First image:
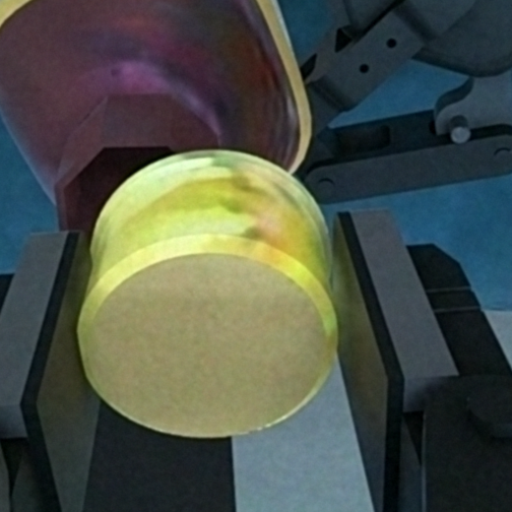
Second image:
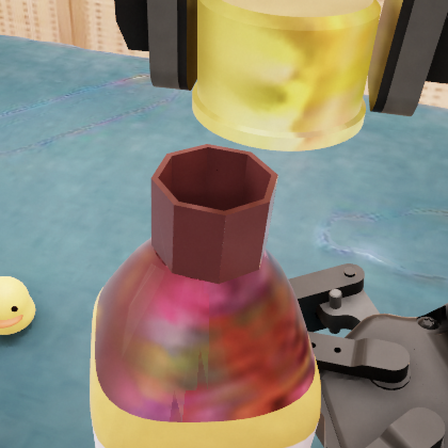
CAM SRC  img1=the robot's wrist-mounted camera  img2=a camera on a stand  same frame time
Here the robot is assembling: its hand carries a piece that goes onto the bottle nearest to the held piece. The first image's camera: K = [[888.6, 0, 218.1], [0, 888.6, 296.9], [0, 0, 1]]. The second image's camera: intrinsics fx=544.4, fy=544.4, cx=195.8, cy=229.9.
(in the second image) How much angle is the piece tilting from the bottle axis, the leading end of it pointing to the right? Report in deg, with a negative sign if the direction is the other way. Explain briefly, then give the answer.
Leading end at (276, 110)
20 mm back along its center line: (289, 5)
If it were straight, that would be at (291, 5)
The difference has a component of 2.3 px to the left
At about 5.8 px/mm, that's 2.3 / 5.8 = 0.4 mm
Its back end leans asin(0.4 / 20) = 1° that way, so its leading end points to the right
So: 1
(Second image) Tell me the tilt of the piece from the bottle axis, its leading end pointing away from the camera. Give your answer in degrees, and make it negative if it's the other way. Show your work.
Leading end at (276, 110)
20 mm back along its center line: (289, 5)
If it were straight, that would be at (291, 5)
The difference has a component of 0.4 px nearer to the camera
At about 1.69 px/mm, that's 0.4 / 1.69 = 0.2 mm
Its back end leans asin(0.2 / 20) = 1° that way, so its leading end points further from the camera
So: 1
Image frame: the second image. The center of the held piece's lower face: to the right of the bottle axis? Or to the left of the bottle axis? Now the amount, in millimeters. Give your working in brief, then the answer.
Leading end at (276, 110), bottle at (215, 176)
Gap along the axis ≈ 16.5 mm
Pushed straight on, it lands at (266, 181)
Its miss has a component of 50.7 px to the right
Scale that way ≈ 4.64 px/mm
Offset = 50.7 / 4.64 = 10.9 mm
So: 10.9 mm right
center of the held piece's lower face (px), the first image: (211, 255)
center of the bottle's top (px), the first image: (140, 215)
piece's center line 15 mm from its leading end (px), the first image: (211, 315)
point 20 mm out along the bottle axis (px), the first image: (133, 281)
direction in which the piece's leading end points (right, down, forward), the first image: [-0.01, -0.55, 0.84]
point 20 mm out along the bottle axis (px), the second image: (222, 89)
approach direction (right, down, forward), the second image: [-0.04, 0.78, 0.62]
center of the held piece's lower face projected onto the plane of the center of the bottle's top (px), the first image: (208, 203)
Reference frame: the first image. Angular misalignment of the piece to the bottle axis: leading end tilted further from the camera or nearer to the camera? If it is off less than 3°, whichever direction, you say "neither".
neither
